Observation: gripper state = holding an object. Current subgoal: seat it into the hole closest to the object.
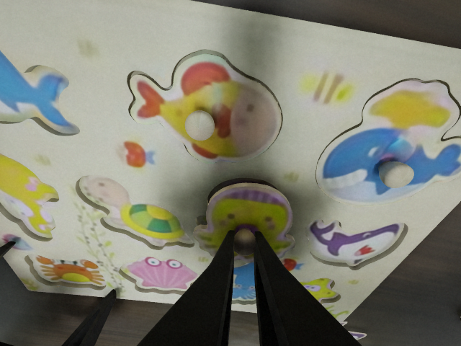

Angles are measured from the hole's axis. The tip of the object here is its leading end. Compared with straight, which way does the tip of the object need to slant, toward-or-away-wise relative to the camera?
Toward the camera
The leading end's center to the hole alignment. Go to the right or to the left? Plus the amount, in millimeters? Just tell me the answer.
Left, 1 mm
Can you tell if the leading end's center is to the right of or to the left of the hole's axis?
Right
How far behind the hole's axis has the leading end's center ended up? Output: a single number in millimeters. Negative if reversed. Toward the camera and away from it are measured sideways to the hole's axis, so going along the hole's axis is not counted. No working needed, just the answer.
-5
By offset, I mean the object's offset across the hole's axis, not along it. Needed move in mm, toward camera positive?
-5 mm
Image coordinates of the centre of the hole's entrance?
(243, 218)
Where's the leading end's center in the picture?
(245, 227)
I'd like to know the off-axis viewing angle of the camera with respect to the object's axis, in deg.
44 deg
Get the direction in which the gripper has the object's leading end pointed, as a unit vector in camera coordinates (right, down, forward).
[0.04, -0.47, 0.88]
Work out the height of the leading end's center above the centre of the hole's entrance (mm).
13 mm
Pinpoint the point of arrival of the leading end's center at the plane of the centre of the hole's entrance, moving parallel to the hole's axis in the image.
(244, 212)
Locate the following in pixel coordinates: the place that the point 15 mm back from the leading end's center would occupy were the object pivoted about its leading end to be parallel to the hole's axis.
(247, 249)
